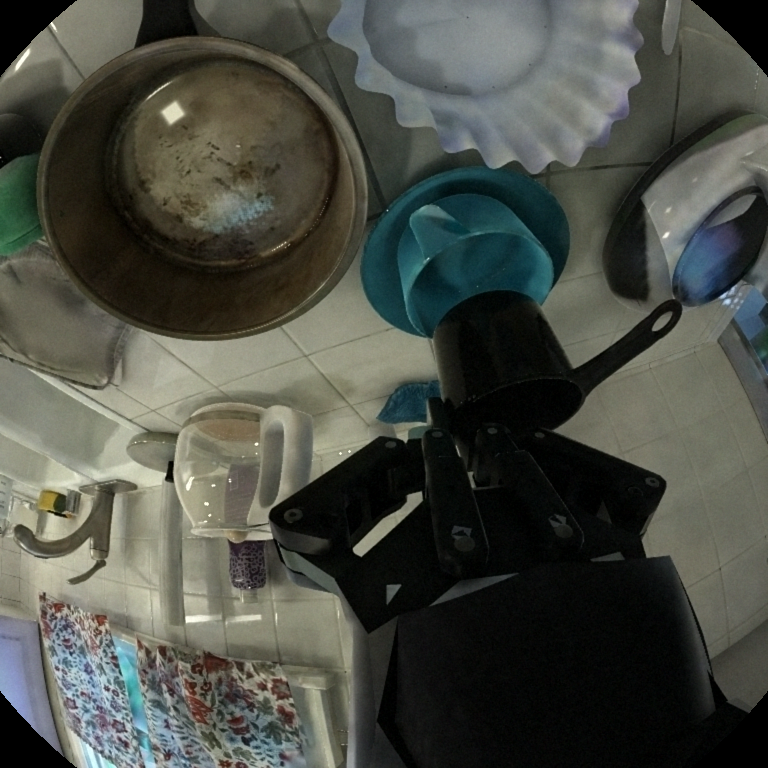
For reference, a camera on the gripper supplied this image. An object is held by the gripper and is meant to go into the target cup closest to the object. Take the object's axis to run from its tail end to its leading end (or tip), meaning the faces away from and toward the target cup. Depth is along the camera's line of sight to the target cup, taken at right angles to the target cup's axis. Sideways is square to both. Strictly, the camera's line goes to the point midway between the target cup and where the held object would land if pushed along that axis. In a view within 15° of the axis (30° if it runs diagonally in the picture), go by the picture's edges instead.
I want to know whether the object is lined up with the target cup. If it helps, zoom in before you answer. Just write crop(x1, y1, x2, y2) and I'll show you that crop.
crop(330, 160, 670, 500)
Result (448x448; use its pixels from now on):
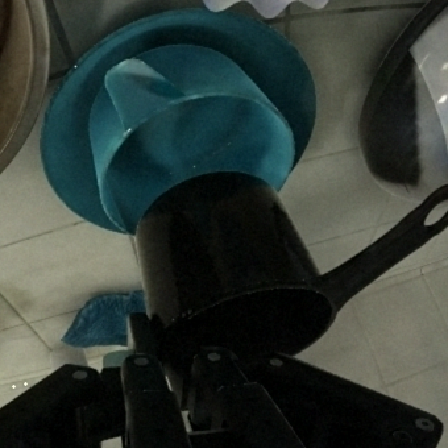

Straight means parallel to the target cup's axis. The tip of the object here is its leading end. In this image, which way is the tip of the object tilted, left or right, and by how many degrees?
Right, 2 degrees

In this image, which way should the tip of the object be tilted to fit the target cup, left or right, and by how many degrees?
Left, 2 degrees

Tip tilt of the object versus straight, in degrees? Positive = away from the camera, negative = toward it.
+4°

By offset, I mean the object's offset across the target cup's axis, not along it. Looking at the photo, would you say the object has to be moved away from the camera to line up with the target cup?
No
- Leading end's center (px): (208, 224)
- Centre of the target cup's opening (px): (202, 178)
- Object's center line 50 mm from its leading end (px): (239, 318)
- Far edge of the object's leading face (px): (224, 262)
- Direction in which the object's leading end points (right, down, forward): [-0.08, -0.83, 0.55]
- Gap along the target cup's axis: 14 mm
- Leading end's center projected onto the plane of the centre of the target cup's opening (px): (199, 201)
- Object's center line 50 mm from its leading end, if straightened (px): (244, 320)
